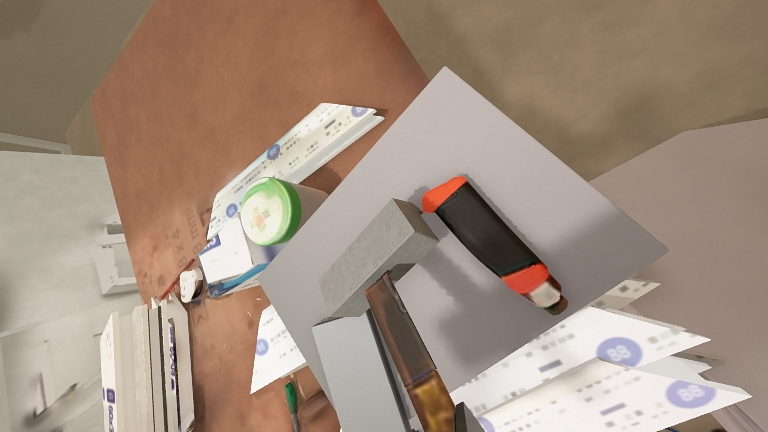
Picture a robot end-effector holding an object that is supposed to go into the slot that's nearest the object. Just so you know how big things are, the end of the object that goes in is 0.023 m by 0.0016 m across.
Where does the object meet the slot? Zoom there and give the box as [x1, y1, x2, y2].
[280, 200, 500, 420]
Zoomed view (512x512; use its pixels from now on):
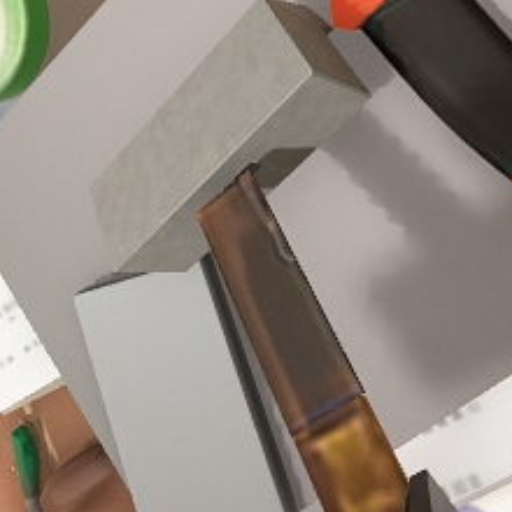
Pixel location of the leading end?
[222, 191]
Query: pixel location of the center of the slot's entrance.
[229, 190]
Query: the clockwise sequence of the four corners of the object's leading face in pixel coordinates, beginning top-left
[195, 212], [247, 169], [250, 170], [198, 212]
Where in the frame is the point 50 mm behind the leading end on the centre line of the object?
[302, 361]
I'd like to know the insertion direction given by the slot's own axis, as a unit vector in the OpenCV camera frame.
[-0.40, -0.65, 0.65]
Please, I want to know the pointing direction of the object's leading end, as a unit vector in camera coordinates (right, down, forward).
[-0.42, -0.71, 0.57]
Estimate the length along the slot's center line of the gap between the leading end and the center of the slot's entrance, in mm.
6.9 mm
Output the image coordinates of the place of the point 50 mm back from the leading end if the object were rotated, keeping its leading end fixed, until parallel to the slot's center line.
[298, 359]
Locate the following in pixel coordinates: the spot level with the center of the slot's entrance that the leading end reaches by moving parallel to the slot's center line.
[214, 173]
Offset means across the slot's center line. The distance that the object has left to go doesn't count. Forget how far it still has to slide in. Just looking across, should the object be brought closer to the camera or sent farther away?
farther away
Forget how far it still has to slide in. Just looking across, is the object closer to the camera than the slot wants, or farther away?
closer
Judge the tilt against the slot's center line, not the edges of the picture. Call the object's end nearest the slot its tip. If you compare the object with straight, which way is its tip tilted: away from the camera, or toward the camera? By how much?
Toward the camera, 6 degrees
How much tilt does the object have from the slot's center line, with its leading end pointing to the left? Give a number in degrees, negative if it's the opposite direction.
1
